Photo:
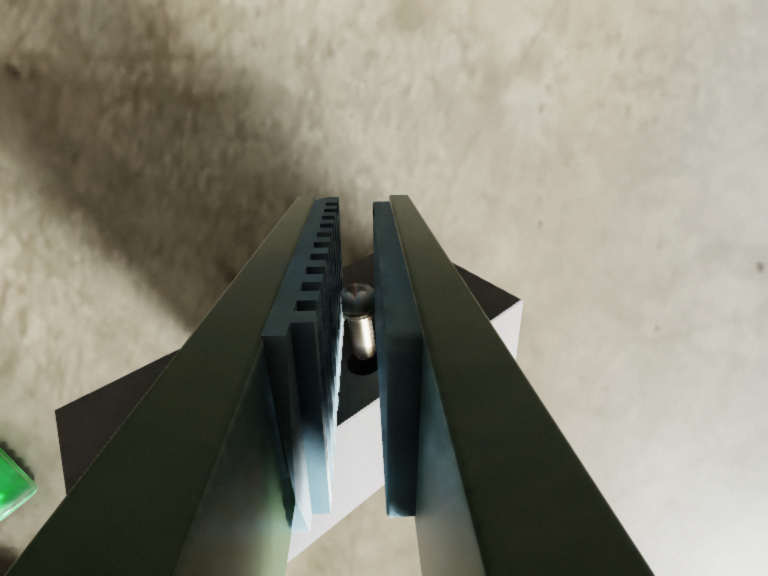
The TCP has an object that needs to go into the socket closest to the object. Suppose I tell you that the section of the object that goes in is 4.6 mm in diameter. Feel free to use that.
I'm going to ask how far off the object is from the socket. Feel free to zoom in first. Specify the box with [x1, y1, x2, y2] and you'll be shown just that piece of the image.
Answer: [270, 260, 410, 400]
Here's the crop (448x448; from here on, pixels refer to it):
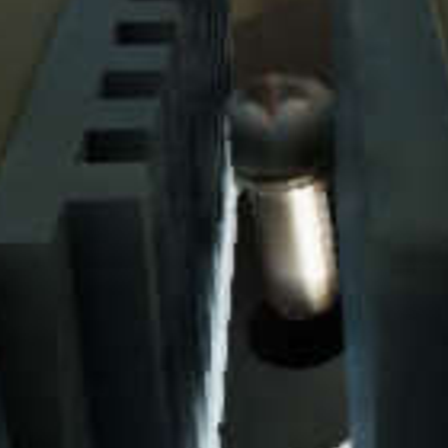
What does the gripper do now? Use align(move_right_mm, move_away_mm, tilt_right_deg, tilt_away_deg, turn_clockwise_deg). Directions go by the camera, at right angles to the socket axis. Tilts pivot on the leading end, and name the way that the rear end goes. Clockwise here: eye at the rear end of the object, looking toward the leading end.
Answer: align(-0.5, -2.0, -1, -1, 0)
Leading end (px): (304, 295)
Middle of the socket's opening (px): (301, 326)
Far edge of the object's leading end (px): (299, 271)
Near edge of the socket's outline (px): (308, 368)
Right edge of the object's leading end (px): (340, 289)
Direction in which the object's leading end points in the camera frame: [0.09, 0.80, 0.59]
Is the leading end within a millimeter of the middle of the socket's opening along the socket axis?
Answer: Yes
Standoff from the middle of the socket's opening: 1 mm
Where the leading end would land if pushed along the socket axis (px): (305, 302)
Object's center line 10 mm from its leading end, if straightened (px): (283, 179)
